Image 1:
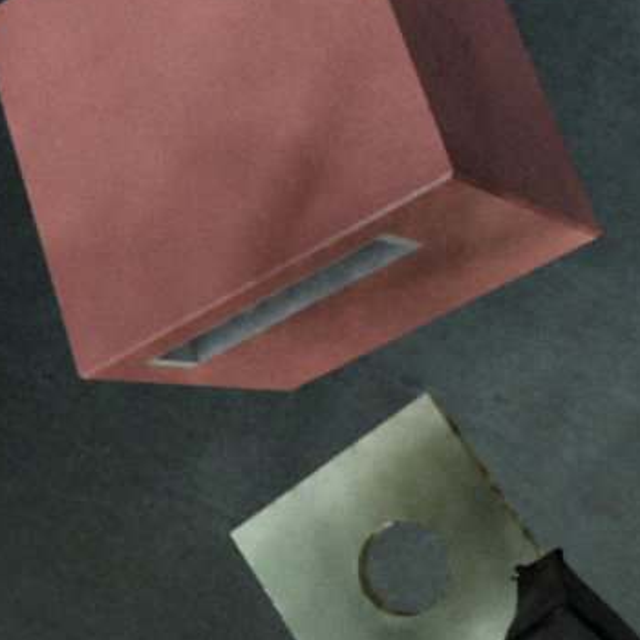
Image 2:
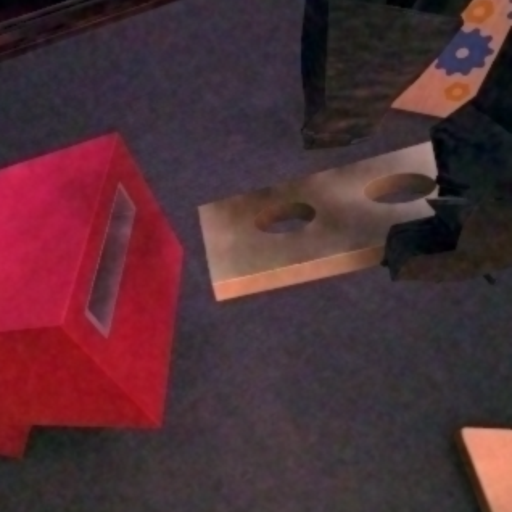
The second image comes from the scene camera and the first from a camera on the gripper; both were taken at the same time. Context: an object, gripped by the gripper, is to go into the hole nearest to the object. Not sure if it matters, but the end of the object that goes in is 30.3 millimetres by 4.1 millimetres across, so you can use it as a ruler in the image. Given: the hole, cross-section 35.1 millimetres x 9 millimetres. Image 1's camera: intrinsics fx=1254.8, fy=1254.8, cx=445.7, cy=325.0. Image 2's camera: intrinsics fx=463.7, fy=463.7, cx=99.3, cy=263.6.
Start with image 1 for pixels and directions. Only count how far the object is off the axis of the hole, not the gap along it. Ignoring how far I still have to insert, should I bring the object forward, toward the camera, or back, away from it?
I should bring it forward.

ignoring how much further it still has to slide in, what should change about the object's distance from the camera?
make it closer

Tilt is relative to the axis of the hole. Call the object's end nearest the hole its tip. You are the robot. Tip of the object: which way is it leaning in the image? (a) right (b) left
b

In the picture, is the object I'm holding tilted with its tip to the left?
Yes

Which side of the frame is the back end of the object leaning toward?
Right
